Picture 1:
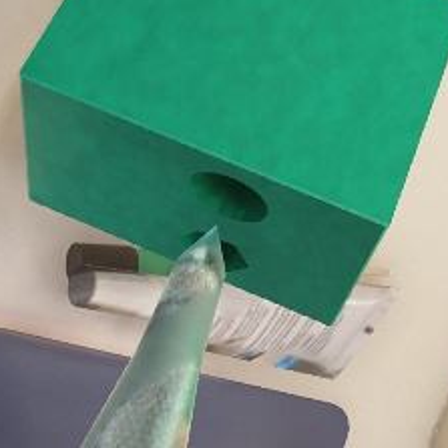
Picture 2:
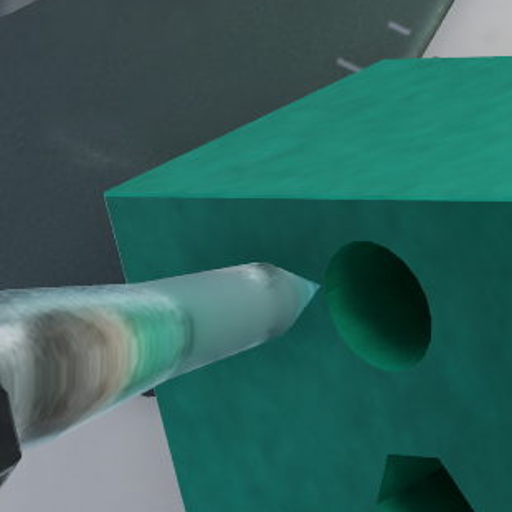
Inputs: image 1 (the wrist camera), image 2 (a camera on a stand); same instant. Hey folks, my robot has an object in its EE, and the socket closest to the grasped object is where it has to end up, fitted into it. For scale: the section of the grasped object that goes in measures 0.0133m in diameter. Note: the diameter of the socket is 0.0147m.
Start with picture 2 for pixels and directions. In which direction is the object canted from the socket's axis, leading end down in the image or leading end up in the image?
Down
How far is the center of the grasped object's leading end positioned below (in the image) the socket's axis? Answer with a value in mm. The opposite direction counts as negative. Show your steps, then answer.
Leading end at (320,285), socket at (377,306)
Gap along the axis ≈ 7.9 mm
Pushed straight in, it lands at (370,259)
Its miss has a component of 45.4 px up in the image
Scale that way ≈ 9.48 px/mm
Offset = 45.4 / 9.48 = 4.8 mm
So: -4.8
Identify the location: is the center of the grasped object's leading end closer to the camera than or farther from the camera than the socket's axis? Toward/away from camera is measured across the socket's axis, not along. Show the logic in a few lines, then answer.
Picture 2: leading end at (320,285), socket at (377,306)
Picture 1: leading end at (216,224), socket at (227,197)
Let g be the gap along the axis, d the offset away from picture 2's camera, and s the offset downward in picture 2
s ≈ -4.8 mm
In picture 2 it looks 4.1 mm out along the axis: 0.74 g + 0.68 d + 0.01 s = 4.1
In picture 1 it looks 0.2 mm across the axis (right is positive): -0.9 d + 0.43 s = 0.2
Solving: g = 7.9 mm, d = -2.5 mm
So: Closer
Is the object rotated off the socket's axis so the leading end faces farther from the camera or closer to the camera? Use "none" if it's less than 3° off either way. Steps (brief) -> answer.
If it were straight, the object would be seen about 48° from end-on
It's seen about 41° from end-on
Its tail end leans 48 - 41 = 7° closer to the camera, so its leading end points farther from the camera
So: Farther
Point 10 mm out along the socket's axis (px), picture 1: (205,246)
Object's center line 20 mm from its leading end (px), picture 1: (180,325)
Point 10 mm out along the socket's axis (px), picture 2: (315,340)
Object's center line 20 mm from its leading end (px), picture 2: (194,320)
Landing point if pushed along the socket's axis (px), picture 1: (234,185)
